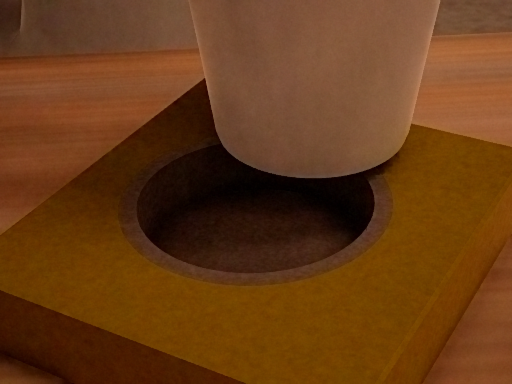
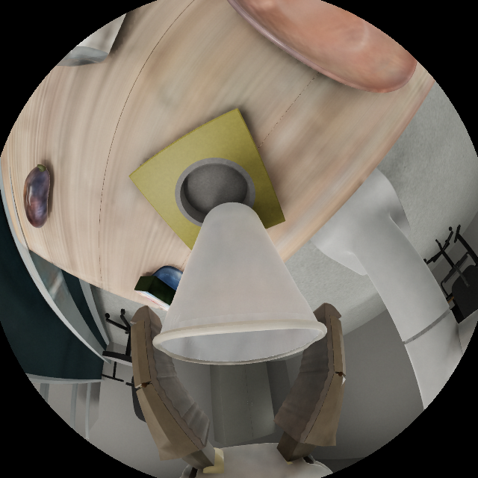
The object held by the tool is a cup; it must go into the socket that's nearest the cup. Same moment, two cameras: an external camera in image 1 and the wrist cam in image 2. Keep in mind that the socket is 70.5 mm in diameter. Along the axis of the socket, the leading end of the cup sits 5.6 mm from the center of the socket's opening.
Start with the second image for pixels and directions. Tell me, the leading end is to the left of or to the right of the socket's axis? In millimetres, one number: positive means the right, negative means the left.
16.6
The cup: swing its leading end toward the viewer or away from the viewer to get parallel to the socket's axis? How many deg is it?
0°
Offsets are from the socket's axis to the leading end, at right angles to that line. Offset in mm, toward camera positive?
-33.3 mm
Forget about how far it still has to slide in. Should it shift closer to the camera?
Yes
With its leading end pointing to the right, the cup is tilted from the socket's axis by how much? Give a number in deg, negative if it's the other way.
1
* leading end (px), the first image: x=312, y=127
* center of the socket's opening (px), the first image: x=255, y=199
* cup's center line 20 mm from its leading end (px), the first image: x=312, y=71
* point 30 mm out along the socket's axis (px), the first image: x=251, y=110
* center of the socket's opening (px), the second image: x=214, y=197
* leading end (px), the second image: x=231, y=226
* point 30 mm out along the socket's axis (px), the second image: x=213, y=213
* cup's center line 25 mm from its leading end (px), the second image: x=233, y=242
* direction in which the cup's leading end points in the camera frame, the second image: [-0.08, -0.67, 0.74]
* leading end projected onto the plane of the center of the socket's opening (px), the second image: x=231, y=223
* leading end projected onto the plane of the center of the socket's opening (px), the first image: x=312, y=142
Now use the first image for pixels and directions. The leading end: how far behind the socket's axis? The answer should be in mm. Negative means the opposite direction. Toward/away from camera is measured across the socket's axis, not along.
32.6
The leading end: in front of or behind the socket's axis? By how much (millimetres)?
behind, 32.6 mm
